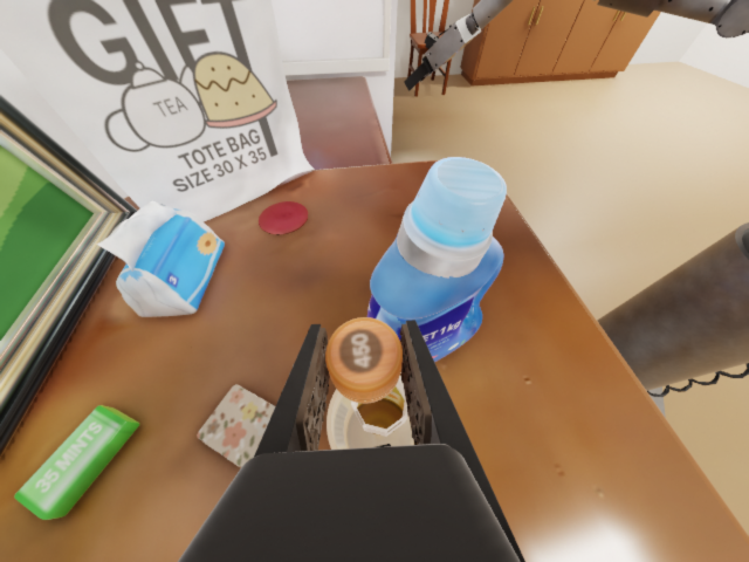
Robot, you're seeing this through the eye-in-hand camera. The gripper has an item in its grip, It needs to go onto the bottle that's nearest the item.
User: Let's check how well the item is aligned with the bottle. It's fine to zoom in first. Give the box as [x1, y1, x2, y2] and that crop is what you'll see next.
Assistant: [250, 290, 440, 480]
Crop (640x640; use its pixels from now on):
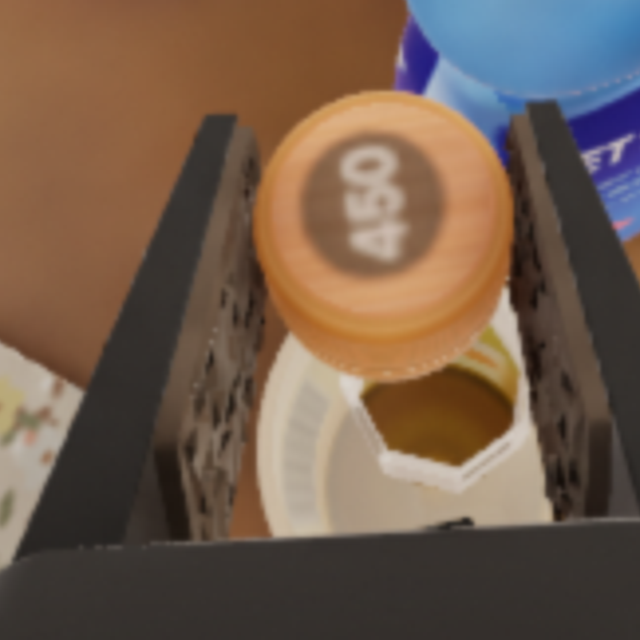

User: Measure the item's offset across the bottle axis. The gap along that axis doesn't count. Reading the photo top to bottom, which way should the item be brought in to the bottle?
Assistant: Toward the bottom

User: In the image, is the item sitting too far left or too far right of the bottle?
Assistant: Left

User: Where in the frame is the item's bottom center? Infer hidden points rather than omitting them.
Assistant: (388, 253)

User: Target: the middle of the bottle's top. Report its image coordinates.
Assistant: (441, 364)

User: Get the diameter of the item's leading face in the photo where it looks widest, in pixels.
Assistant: 240 px

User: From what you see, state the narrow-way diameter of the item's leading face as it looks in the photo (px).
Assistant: 234 px

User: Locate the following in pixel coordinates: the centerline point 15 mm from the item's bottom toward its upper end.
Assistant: (384, 212)

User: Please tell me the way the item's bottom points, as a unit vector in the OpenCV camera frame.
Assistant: [0.01, 0.59, 0.80]

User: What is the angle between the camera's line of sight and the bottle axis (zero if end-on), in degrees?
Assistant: 11.1°

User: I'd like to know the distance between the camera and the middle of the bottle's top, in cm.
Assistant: 12.4 cm

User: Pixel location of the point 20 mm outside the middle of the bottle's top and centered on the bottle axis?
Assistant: (443, 326)

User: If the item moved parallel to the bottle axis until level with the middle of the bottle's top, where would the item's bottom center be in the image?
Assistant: (390, 263)

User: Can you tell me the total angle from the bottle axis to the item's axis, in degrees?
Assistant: 0.9°
